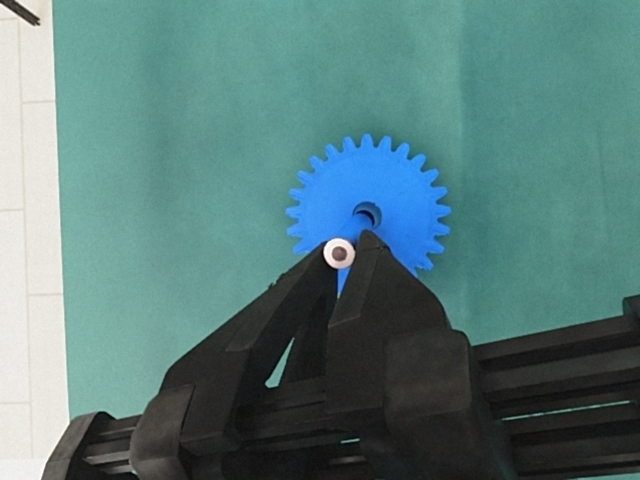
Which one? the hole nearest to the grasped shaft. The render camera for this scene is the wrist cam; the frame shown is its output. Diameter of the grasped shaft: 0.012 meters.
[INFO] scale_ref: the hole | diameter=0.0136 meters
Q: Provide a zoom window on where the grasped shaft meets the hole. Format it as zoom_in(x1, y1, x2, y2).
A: zoom_in(310, 180, 410, 280)
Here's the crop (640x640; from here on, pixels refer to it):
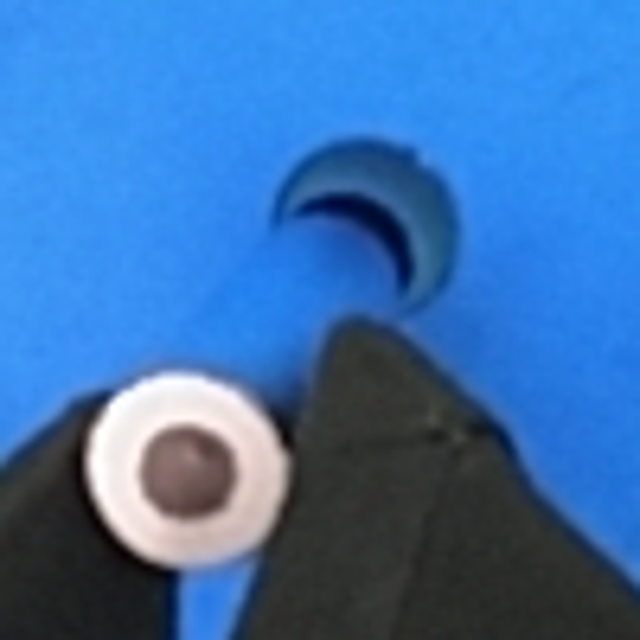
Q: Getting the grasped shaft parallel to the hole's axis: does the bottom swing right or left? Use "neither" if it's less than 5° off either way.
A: Left
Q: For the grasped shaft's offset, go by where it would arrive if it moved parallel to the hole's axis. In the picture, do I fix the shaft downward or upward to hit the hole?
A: Fix it upward in the picture.
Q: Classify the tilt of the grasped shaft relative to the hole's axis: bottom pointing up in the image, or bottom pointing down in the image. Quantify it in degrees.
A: 14° up
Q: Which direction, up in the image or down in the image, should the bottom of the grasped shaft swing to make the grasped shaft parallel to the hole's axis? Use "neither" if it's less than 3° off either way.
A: Down
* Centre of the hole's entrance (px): [366, 230]
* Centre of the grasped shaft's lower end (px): [321, 292]
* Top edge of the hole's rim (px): [366, 142]
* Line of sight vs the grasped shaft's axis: 15°
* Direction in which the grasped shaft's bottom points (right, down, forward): [0.24, -0.24, 0.94]
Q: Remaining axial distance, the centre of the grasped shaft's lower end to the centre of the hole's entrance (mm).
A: Hard to tell from nearly end-on: probably 0 to 10 mm. A look from the side would settle it.
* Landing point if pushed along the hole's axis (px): [318, 295]
